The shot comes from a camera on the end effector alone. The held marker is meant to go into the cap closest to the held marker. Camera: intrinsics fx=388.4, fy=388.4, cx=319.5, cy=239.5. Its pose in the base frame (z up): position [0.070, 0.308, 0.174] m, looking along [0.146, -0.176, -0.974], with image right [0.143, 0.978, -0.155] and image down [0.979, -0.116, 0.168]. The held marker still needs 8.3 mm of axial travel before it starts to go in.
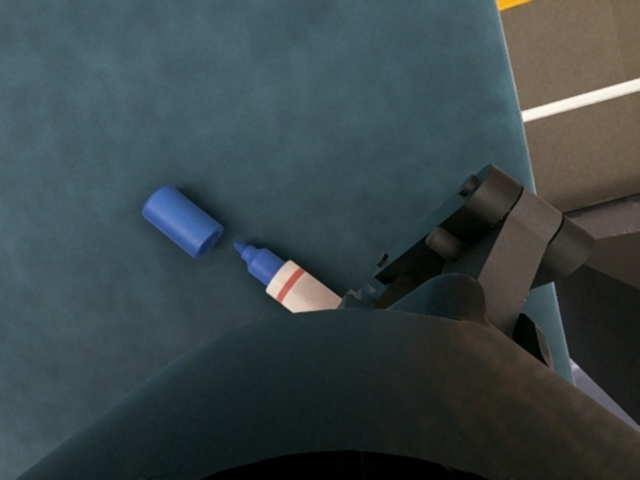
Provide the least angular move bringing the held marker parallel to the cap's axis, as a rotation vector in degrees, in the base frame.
[-4, 4, -4]
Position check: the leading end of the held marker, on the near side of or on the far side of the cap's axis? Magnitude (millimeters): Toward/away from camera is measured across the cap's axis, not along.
1.5 mm to the far side
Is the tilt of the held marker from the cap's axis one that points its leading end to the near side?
no
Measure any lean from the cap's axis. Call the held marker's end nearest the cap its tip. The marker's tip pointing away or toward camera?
away
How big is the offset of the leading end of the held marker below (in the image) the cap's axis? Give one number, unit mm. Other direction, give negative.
-7.3
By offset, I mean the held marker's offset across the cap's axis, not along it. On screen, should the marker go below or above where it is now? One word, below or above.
below
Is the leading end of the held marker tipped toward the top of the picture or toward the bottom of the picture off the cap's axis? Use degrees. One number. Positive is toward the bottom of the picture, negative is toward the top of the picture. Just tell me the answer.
1
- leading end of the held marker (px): x=234, y=242
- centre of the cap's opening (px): x=209, y=243
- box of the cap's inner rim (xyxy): [198, 231, 220, 255]
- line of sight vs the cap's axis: 77°
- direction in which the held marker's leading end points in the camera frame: [-0.80, -0.59, 0.13]
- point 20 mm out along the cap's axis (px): x=243, y=270
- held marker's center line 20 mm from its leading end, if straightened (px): x=268, y=269
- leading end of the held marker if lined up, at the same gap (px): x=223, y=254
